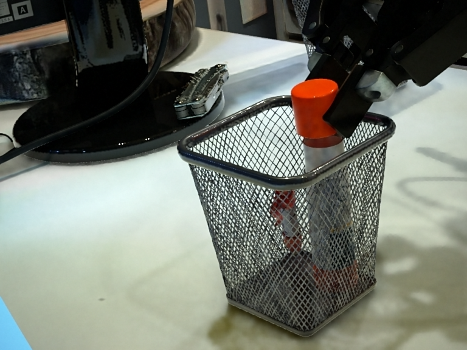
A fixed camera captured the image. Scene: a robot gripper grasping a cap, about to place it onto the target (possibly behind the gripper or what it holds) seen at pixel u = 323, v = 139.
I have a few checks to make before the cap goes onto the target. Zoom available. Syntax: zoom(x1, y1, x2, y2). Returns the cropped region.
zoom(270, 60, 370, 160)
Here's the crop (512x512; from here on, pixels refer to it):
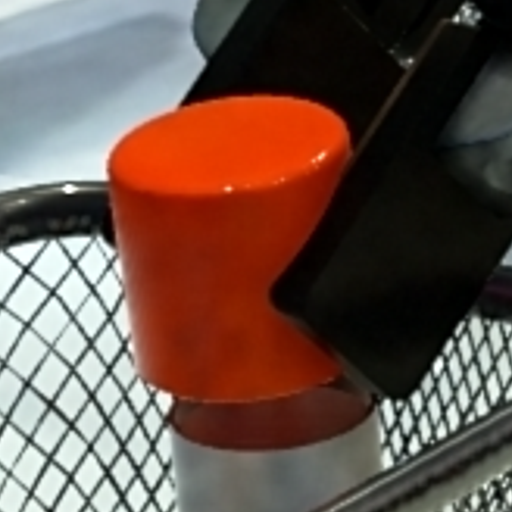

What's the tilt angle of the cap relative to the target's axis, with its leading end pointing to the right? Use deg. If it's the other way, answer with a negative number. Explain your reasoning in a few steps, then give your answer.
Leading end at (254, 348)
20 mm back along its center line: (231, 185)
If it were straight, that would be at (240, 181)
The difference has a component of 8.5 px to the left
At about 9.12 px/mm, that's 8.5 / 9.12 = 0.9 mm
Its top leans asin(0.9 / 20) = 3° that way, so its leading end points to the right
Final answer: 3

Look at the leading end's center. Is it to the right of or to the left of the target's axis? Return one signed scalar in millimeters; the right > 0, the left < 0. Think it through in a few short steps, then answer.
Leading end at (254, 348), target at (272, 407)
Gap along the axis ≈ 7.0 mm
Pushed straight on, it lands at (259, 405)
Its miss has a component of 12.5 px to the left
Scale that way ≈ 8.93 px/mm
Offset = 12.5 / 8.93 = 1.4 mm
Final answer: -1.4

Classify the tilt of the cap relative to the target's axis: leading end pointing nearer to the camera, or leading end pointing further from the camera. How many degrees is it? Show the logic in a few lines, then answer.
If it were straight, the cap would be seen about 67° from end-on
It's seen about 65° from end-on
Its top leans 67 - 65 = 2° nearer to the camera, so its leading end points further from the camera
Final answer: further, 2 degrees

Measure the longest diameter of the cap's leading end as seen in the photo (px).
243 px

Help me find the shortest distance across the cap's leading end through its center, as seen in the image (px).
104 px

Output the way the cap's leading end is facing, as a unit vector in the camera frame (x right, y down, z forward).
[0.17, 0.87, 0.46]

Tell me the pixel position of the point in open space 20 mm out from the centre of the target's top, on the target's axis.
(258, 242)

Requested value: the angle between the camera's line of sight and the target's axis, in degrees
66 degrees

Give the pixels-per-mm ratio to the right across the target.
8.9
